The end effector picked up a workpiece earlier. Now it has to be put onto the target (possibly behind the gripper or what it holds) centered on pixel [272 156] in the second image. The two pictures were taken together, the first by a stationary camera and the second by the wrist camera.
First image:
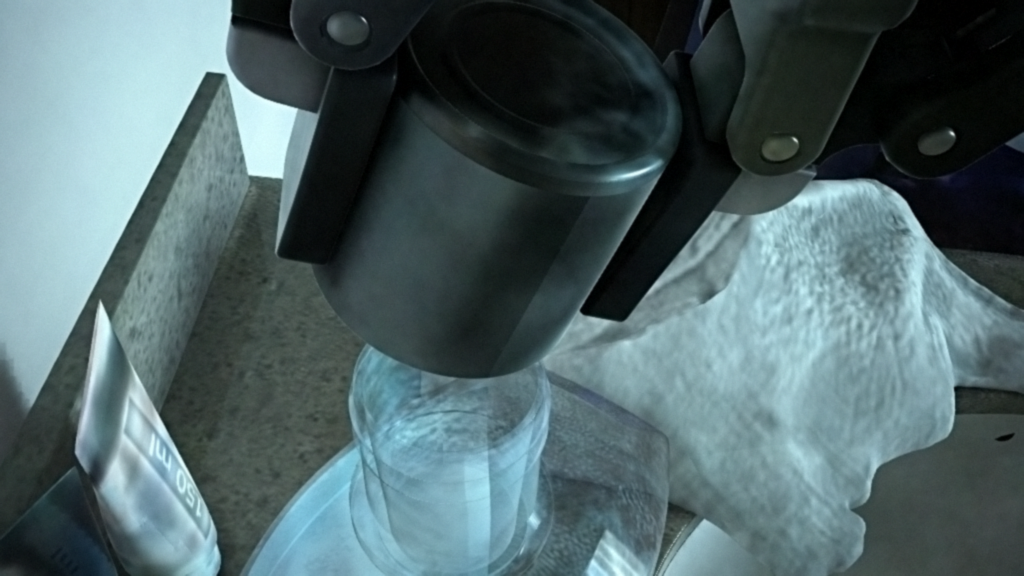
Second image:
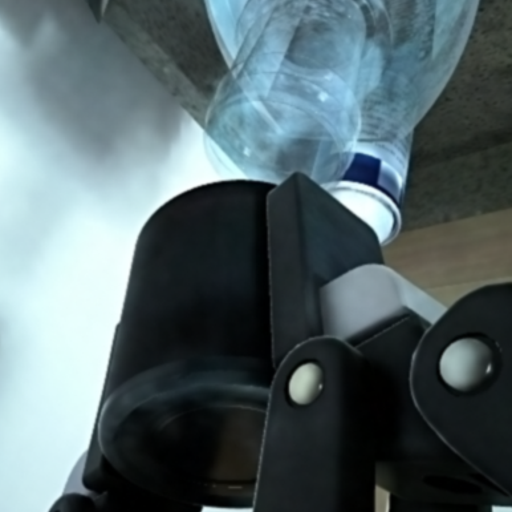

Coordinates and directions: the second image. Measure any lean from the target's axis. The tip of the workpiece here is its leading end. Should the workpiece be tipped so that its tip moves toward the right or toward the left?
Its tip should move toward the right.
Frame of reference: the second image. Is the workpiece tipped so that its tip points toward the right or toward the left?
Its tip points toward the left.
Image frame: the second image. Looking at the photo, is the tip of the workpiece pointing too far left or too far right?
It's pointing too far left.
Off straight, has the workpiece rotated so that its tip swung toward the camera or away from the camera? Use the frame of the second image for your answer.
Away from the camera
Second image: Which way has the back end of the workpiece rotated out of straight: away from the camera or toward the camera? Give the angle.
Toward the camera, 15°
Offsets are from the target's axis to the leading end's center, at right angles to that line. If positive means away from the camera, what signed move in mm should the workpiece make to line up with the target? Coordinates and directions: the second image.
-0.8 mm
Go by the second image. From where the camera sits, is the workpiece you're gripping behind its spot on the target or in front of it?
Behind
